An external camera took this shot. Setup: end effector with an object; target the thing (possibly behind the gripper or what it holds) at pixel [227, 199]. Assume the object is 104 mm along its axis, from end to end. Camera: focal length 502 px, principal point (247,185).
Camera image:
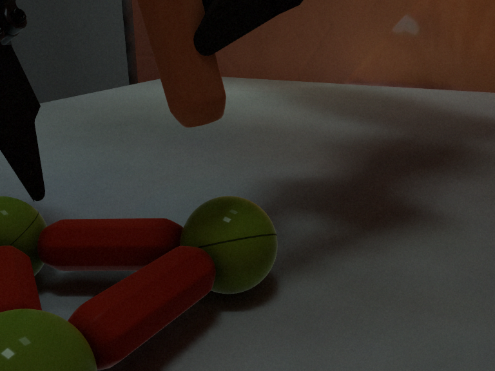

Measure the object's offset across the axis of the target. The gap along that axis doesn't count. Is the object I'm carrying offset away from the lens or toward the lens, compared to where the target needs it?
It's offset toward the lens.
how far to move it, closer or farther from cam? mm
farther, 8 mm
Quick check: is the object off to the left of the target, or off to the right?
It's off to the left.
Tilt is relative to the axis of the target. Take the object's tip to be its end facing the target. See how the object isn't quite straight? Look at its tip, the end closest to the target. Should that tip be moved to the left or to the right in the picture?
Left
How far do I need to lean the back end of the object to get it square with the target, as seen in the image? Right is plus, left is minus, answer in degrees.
13°
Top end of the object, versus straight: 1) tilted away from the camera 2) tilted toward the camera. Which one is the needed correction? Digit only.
2
